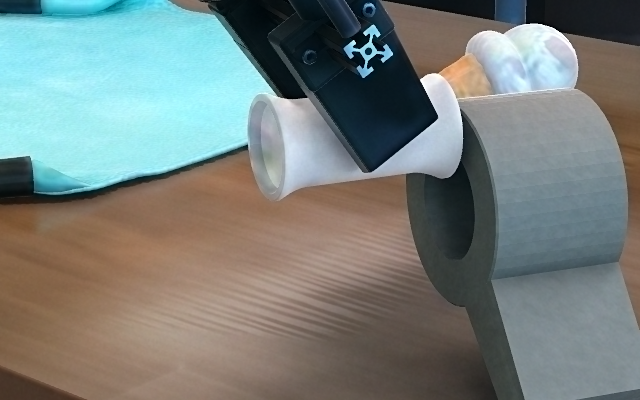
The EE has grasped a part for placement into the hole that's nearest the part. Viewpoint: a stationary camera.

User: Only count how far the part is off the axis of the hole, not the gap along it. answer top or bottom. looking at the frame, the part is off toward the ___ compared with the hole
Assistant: top
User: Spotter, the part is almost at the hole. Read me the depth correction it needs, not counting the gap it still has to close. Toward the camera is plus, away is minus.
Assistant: -3.7 mm
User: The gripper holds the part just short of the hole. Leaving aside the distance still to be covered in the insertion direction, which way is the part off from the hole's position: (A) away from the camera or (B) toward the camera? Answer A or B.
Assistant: B
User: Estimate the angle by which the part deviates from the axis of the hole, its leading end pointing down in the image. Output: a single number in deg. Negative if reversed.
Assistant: -1
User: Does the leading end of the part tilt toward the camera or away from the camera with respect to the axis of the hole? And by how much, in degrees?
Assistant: 1° toward
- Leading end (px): (440, 125)
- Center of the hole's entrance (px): (448, 204)
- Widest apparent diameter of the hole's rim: 114 px
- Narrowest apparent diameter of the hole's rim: 48 px
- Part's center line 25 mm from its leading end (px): (358, 136)
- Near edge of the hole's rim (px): (473, 202)
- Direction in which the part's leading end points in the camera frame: [0.93, -0.13, 0.35]
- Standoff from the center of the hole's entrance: 1.5 mm
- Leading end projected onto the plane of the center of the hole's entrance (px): (445, 125)
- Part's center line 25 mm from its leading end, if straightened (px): (358, 134)
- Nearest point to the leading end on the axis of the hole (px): (444, 204)
